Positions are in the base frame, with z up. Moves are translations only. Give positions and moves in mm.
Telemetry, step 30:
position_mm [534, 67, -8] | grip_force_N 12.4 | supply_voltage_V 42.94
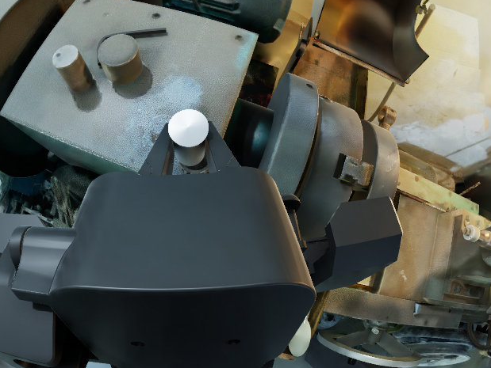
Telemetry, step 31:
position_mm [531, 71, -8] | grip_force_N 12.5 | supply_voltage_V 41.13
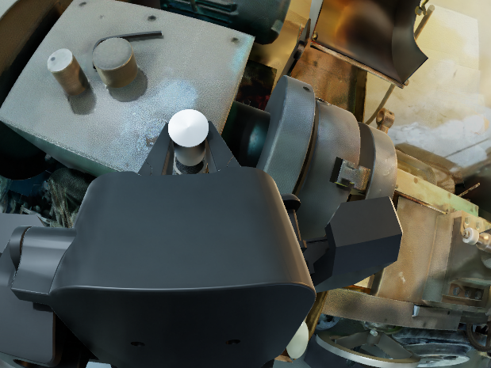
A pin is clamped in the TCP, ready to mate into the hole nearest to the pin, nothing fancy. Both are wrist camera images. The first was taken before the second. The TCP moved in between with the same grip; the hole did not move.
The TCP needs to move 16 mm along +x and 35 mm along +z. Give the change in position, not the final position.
[16, 0, 35]
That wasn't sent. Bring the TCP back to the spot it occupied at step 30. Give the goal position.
[534, 67, -8]
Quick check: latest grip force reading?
12.5 N
